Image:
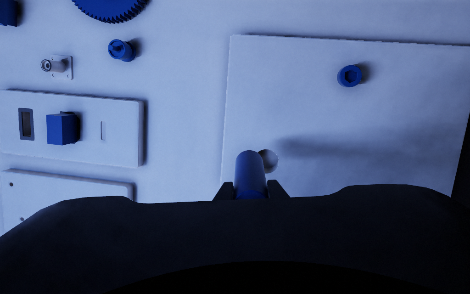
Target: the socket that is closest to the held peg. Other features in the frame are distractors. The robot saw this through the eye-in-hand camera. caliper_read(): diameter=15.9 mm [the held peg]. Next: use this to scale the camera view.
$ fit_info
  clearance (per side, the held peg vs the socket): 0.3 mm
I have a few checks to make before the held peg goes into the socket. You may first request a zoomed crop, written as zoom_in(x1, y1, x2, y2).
zoom_in(200, 130, 310, 240)
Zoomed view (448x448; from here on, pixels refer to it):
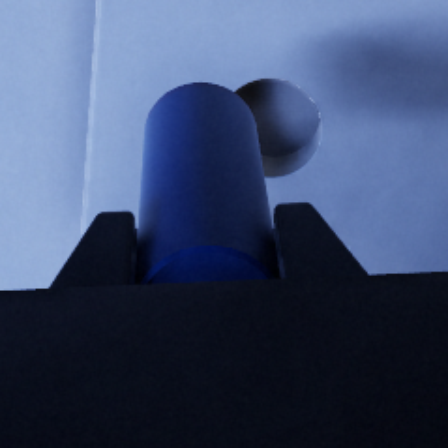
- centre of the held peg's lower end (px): [200, 133]
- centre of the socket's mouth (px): [270, 128]
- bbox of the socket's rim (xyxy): [220, 78, 320, 176]
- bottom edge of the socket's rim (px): [269, 177]
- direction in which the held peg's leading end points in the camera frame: [0.03, -0.33, 0.94]
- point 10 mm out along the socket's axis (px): [267, 142]
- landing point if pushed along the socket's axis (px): [218, 90]
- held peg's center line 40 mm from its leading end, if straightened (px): [164, 217]

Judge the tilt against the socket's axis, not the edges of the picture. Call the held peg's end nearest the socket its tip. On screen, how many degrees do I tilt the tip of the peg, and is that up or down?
9°, down

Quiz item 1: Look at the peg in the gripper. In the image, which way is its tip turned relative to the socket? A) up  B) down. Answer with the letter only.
A

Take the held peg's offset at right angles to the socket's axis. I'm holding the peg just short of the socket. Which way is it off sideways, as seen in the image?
Left.

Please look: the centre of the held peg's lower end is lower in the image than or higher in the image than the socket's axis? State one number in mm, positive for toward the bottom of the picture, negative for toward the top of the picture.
-6.2

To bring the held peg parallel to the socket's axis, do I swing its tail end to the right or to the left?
left

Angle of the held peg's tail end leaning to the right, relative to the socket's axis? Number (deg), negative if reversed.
7
